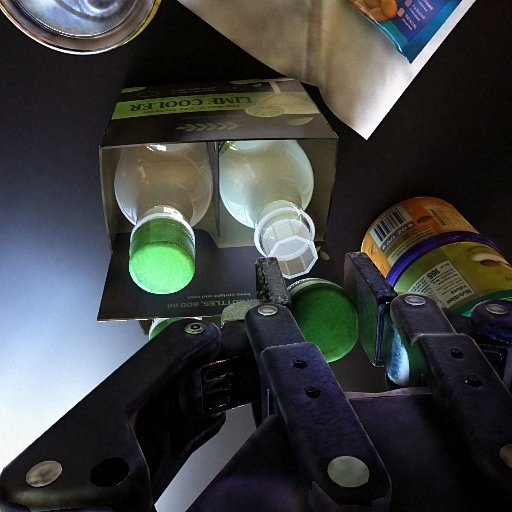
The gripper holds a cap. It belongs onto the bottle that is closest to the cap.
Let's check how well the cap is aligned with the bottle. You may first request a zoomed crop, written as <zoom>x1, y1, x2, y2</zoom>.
<zoom>230, 190, 460, 420</zoom>
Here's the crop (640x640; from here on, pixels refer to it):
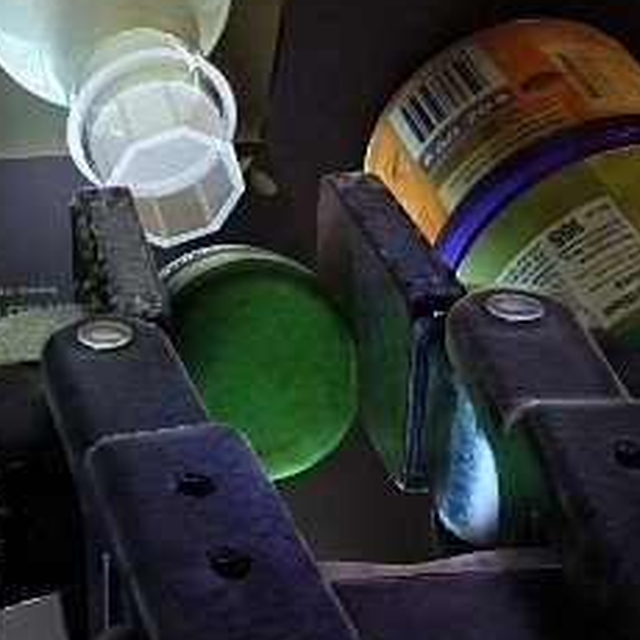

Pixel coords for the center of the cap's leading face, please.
[229, 350]

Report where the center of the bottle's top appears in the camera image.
[174, 188]

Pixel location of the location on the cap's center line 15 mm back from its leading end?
[252, 368]

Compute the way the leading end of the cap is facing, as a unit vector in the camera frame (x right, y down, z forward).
[-0.07, -0.02, 1.00]

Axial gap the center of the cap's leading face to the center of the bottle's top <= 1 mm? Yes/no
No

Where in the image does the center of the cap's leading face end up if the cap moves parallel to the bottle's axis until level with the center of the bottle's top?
[172, 186]

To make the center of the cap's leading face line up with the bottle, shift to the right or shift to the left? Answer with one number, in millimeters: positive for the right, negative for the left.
0.3

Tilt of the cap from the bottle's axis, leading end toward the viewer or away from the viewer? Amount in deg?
Away, 31.6 degrees

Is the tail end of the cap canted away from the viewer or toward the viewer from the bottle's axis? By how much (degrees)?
Toward, 31.6 degrees

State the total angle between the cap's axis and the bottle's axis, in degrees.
32.3 degrees
